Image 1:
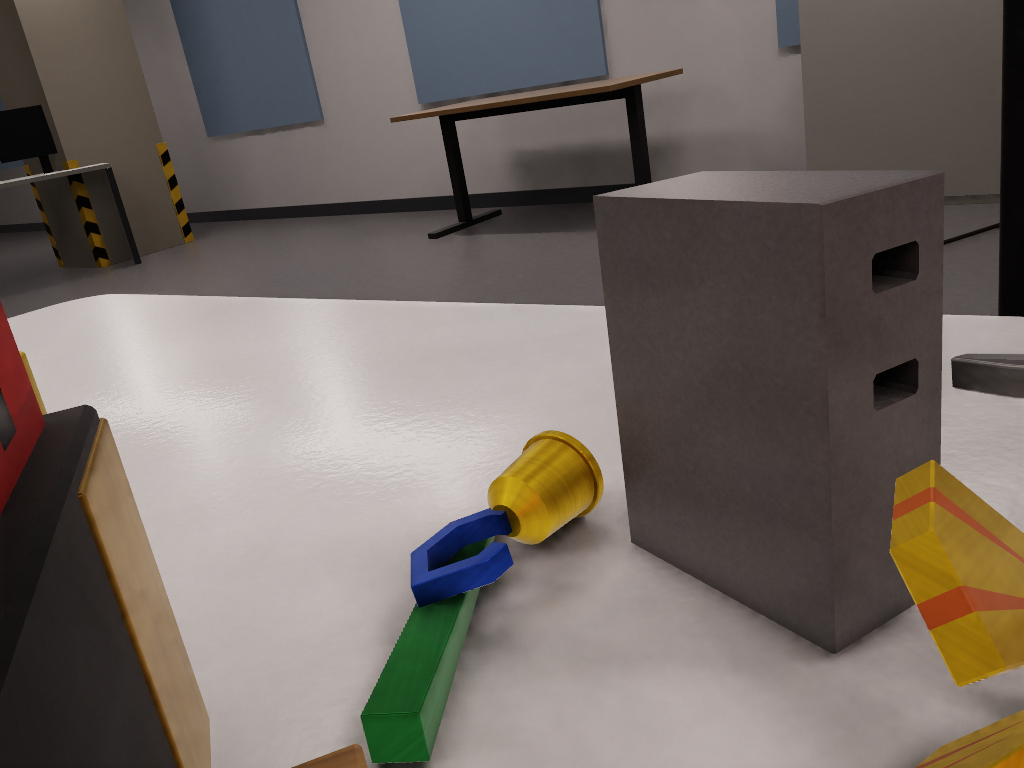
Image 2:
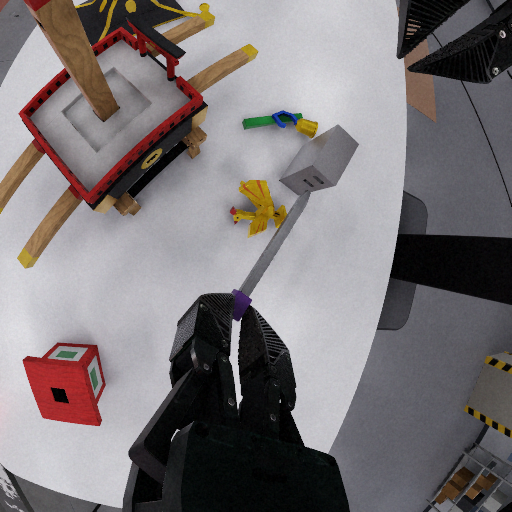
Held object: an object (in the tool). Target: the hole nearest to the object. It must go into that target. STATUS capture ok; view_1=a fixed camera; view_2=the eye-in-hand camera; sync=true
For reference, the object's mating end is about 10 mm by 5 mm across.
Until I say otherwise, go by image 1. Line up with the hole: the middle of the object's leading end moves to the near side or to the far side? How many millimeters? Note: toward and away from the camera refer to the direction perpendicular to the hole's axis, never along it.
1.9 mm to the near side
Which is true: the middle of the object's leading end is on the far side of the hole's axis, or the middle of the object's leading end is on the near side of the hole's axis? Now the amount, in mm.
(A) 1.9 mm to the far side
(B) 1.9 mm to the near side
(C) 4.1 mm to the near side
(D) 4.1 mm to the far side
A
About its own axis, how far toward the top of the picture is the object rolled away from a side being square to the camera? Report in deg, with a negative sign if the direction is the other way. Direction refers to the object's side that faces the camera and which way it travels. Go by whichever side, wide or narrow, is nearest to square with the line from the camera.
-12
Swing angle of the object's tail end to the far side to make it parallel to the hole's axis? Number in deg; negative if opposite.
6
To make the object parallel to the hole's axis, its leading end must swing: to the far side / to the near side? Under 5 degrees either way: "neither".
Near side
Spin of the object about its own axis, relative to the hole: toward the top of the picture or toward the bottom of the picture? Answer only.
Up
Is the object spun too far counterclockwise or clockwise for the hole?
Clockwise
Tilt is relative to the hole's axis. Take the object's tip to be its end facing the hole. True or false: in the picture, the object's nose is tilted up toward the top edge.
False
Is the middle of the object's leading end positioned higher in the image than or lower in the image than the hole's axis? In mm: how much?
4.1 mm higher
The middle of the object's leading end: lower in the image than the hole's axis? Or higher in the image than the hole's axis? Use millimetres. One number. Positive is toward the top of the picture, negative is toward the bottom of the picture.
4.1
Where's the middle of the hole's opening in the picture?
(896, 384)
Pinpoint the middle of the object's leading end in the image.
(957, 370)
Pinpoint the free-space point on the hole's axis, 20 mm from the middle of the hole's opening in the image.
(1020, 412)
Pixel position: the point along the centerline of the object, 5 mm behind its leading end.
(987, 372)
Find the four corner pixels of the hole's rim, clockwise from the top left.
(873, 375), (918, 356), (918, 392), (873, 412)
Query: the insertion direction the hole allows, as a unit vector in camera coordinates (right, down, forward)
[-0.52, -0.20, 0.83]
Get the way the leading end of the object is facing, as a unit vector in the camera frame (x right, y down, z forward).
[-0.44, -0.07, 0.89]
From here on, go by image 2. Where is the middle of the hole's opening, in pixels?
(308, 183)
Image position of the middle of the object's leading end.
(308, 191)
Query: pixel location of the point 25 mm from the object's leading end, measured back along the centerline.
(296, 210)
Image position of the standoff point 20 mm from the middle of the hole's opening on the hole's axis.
(298, 199)
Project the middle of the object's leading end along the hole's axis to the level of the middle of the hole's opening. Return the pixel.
(312, 184)
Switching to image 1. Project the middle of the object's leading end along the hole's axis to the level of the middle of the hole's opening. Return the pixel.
(909, 361)
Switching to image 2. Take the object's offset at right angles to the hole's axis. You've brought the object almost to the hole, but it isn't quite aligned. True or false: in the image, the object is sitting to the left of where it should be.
False
